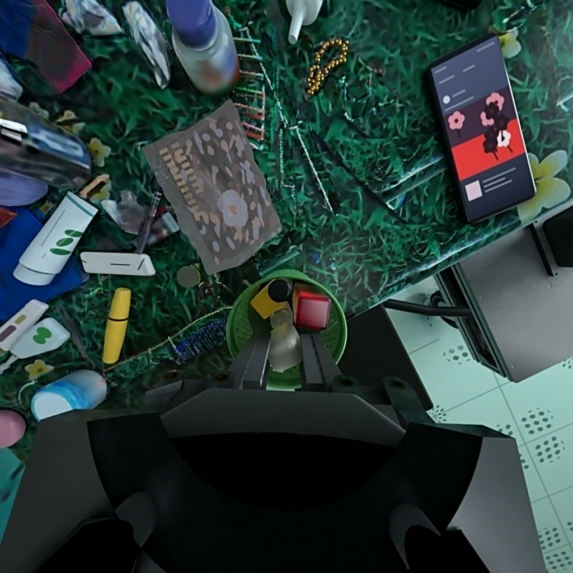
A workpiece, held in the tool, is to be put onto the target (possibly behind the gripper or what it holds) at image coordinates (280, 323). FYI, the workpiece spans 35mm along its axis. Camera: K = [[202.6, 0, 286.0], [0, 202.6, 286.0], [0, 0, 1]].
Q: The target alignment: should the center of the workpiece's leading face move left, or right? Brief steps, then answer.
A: Leading end at [284, 337], target at [280, 323]
Gap along the axis ≈ 32.2 mm
Pushed straight on, it lands at [285, 323]
Its miss has a component of 4.7 px right
Scale that way ≈ 1.04 px/mm
Offset = 4.7 / 1.04 = 4.5 mm
=> Left
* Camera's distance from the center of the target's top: 19.8 cm
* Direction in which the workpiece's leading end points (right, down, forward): [0.01, -0.11, 0.99]
